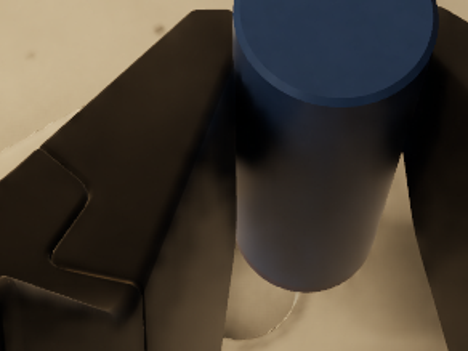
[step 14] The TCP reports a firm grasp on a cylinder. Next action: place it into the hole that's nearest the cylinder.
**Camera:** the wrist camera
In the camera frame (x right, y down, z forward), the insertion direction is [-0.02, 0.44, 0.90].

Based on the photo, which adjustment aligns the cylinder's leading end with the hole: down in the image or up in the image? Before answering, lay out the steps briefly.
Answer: Lower end at (304, 221), hole at (238, 272)
Gap along the axis ≈ 28.1 mm
Pushed straight in, it lands at (290, 259)
Its miss has a component of 12.8 px up in the image
Scale that way ≈ 7.78 px/mm
Offset = 12.8 / 7.78 = 1.6 mm
Answer: down
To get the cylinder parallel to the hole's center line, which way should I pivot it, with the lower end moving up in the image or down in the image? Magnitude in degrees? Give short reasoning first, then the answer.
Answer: Lower end at (304, 221)
30 mm back along its center line: (320, 110)
If it were straight, that would be at (326, 160)
The difference has a component of 50.4 px up in the image
At about 11.0 px/mm, that's 50.4 / 11.0 = 4.6 mm
Its top leans asin(4.6 / 30) = 9° that way, so its lower end points down in the image
Answer: up, 9°
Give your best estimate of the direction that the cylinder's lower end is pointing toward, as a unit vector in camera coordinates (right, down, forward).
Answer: [-0.01, 0.57, 0.82]
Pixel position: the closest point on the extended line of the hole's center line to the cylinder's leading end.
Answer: (242, 236)
